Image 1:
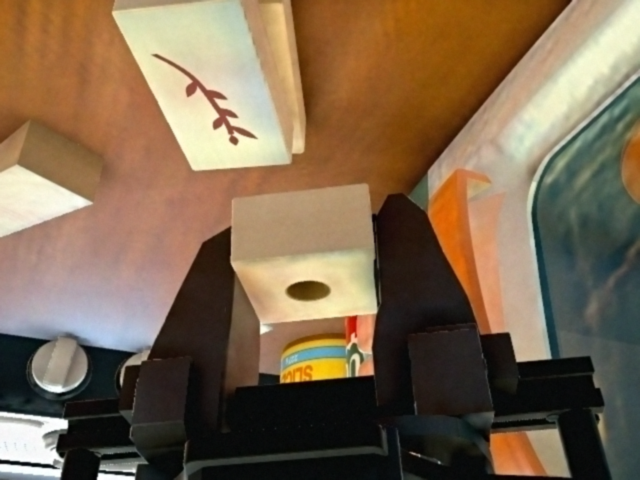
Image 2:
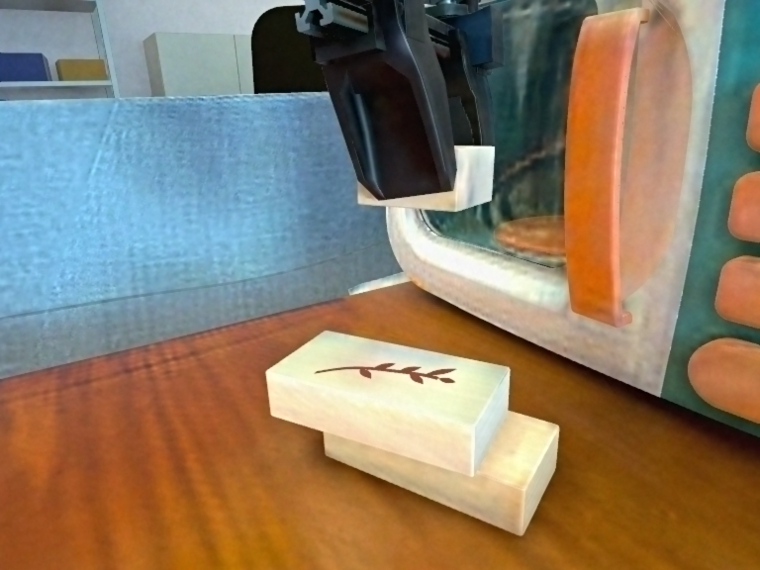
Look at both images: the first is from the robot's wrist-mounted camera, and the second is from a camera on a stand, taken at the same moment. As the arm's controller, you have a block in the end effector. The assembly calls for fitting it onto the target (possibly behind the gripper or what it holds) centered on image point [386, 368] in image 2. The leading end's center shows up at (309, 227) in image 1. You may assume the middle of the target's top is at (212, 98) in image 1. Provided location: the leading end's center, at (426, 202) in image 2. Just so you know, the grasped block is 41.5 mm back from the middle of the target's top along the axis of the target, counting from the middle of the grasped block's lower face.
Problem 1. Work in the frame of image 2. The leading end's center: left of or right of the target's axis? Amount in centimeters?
right, 1.24 cm
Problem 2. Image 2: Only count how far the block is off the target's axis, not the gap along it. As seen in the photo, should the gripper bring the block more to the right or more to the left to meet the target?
It should bring it more to the left.
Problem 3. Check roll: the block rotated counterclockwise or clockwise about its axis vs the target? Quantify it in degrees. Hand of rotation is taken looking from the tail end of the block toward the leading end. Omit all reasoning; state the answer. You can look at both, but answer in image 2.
clockwise, 2°
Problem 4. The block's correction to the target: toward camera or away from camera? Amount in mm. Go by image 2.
Toward camera, 24.3 mm.
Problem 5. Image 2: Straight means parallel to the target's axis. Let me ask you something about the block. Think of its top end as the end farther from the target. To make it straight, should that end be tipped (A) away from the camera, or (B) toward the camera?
B
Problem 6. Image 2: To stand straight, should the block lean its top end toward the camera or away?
toward
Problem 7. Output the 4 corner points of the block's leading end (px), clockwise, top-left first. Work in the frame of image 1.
(231, 197), (367, 182), (376, 254), (260, 265)
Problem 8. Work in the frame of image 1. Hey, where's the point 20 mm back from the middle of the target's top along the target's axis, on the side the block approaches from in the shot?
(204, 159)
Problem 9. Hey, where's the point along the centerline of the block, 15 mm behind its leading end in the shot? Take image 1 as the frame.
(311, 286)
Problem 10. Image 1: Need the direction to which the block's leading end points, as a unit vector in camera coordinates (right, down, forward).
[-0.04, -0.85, 0.52]
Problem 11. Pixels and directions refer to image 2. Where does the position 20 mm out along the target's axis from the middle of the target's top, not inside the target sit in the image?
(384, 301)
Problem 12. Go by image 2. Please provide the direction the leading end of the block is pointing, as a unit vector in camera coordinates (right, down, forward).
[0.00, 0.96, 0.28]
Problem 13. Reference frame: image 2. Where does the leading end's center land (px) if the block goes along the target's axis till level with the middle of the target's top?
(427, 331)
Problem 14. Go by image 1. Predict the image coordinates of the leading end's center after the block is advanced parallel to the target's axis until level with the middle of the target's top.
(315, 91)
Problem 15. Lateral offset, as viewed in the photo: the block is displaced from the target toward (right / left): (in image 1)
Right
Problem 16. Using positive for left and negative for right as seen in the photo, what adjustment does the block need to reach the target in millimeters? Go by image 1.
+26.3 mm
